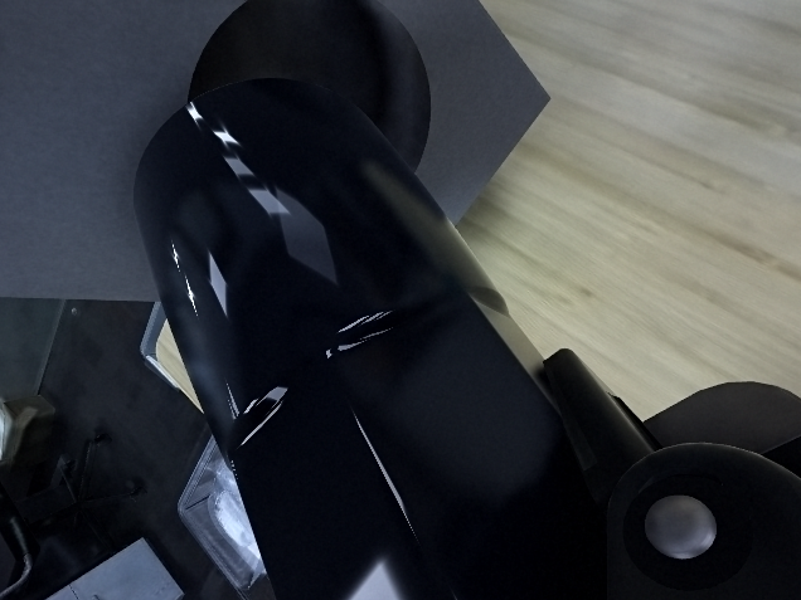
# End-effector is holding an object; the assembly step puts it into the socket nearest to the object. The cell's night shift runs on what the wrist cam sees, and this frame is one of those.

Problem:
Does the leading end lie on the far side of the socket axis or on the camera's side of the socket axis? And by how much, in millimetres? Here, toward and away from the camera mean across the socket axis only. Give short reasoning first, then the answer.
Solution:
Leading end at [287, 215], socket at [328, 146]
Gap along the axis ≈ 11.8 mm
Pushed straight in, it lands at [276, 195]
Its miss has a component of 11.8 px away from the camera
Scale that way ≈ 2.79 px/mm
Offset = 11.8 / 2.79 = 4.2 mm
Answer: far side, 4.2 mm
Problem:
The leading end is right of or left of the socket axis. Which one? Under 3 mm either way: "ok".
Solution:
left
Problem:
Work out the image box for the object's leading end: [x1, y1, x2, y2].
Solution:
[132, 76, 393, 301]
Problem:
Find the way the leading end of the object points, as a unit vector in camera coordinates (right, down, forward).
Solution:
[-0.49, -0.70, 0.51]
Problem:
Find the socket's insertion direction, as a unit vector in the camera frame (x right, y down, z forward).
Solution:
[-0.50, -0.71, 0.50]
